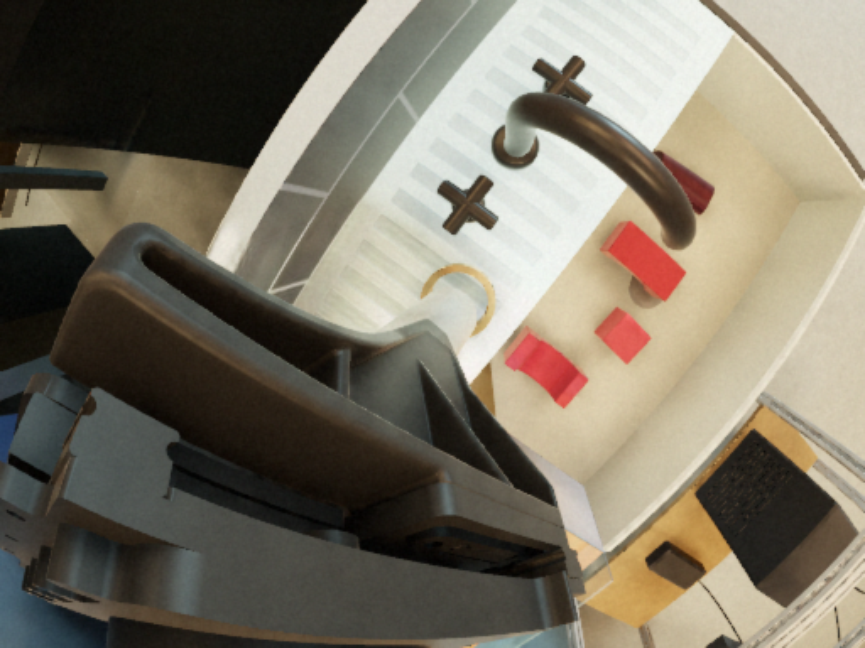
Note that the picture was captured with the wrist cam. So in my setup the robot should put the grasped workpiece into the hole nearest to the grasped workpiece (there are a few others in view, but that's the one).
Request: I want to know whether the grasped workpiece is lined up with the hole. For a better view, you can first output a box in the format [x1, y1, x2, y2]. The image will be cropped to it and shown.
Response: [370, 200, 540, 370]
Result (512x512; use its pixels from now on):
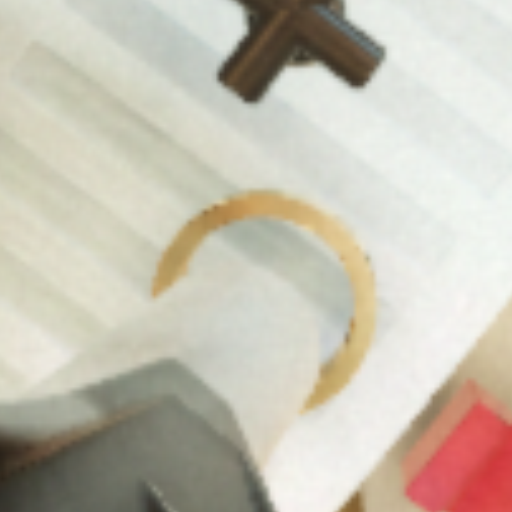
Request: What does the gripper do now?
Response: Tilt the grasped workpiece's tail end 8° to the right and 4° toward the top of the picture, pivoting on its leading end. Shift the grasped workpiece 3.6 mm to the right and 4.4 mm toward the top of the picture. Then slide it straight in.
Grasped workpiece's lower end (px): x=235, y=348
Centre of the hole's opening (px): x=263, y=308
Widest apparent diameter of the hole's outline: 183 px
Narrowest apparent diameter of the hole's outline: 179 px
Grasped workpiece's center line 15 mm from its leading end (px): x=213, y=372
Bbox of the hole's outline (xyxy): [173, 217, 353, 398]
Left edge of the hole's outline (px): x=172, y=307
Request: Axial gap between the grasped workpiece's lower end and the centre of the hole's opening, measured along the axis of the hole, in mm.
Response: Hard to tell from nearly end-on: about 7 to 31 mm. A side view would settle it.
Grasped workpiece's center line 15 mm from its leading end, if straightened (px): x=226, y=366
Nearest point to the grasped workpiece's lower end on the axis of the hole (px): x=257, y=322
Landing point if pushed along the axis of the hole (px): x=243, y=333
